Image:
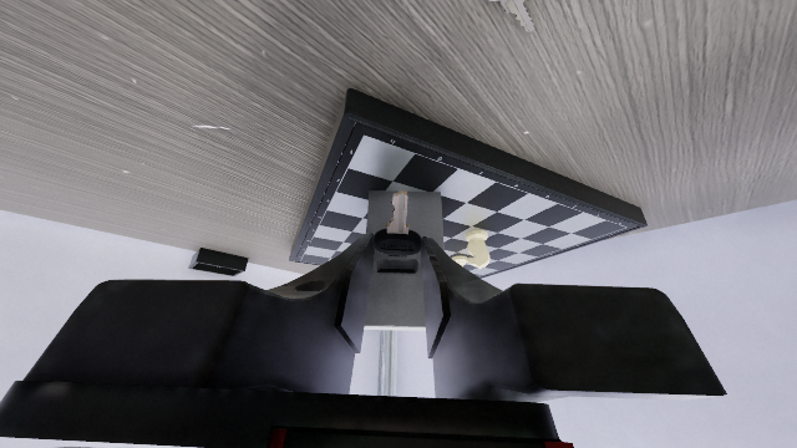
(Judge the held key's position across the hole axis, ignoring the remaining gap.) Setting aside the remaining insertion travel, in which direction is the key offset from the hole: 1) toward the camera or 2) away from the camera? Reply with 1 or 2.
1
